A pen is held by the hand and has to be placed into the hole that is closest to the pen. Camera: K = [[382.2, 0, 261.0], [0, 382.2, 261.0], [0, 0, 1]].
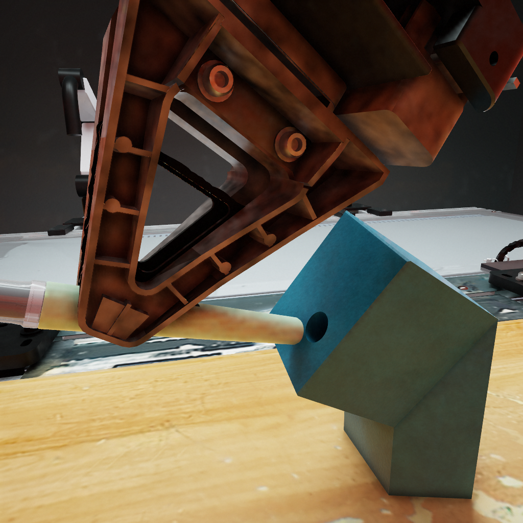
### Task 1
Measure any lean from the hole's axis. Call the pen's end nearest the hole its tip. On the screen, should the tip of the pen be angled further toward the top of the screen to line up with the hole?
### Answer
No
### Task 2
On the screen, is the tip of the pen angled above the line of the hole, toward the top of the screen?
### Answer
Yes
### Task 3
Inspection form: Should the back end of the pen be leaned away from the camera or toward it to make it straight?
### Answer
The back end should be leaned 2° away from the camera.
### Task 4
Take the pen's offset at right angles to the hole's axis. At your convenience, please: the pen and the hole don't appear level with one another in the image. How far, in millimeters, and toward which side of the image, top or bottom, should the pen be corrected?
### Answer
Toward the top, 4.1 mm
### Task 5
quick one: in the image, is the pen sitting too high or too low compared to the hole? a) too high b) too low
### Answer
b
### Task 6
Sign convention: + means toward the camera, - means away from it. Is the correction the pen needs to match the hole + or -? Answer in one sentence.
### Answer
The correction is +.
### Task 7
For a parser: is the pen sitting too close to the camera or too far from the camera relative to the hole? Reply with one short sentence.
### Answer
It is too far from the camera.
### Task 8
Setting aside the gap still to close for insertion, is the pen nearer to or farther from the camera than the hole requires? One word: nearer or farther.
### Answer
farther
